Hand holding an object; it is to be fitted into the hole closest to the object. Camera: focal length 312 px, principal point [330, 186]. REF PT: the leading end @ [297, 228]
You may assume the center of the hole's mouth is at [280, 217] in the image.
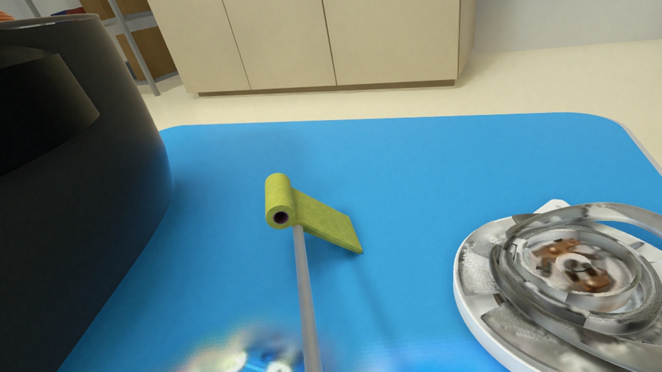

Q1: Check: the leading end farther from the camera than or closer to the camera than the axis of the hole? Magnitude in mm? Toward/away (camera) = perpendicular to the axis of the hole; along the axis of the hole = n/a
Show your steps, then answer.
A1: Leading end at [297, 228], hole at [280, 217]
Gap along the axis ≈ 1.4 mm
Pushed straight in, it lands at [297, 227]
Its miss has a component of 11.8 px farther from the camera
Scale that way ≈ 1.34 px/mm
Offset = 11.8 / 1.34 = 8.8 mm
So: 8.8 mm farther
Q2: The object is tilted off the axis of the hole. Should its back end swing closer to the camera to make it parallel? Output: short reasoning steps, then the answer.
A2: Leading end at [297, 228]
50 mm back along its center line: [304, 287]
If it were straight, that would be at [308, 294]
The difference has a component of 7.2 px closer to the camera
At about 1.48 px/mm, that's 7.2 / 1.48 = 4.9 mm
Its back end leans asin(4.9 / 50) = 6° that way, so its leading end points farther from the camera
So: No
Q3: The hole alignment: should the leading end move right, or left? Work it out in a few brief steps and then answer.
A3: Leading end at [297, 228], hole at [280, 217]
Gap along the axis ≈ 1.4 mm
Pushed straight in, it lands at [297, 227]
Its miss has a component of 15.4 px right
Scale that way ≈ 1.69 px/mm
Offset = 15.4 / 1.69 = 9.1 mm
So: Left
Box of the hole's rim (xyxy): [274, 212, 287, 223]
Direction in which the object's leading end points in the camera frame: [-0.16, -0.42, 0.89]
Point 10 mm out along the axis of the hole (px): [281, 228]
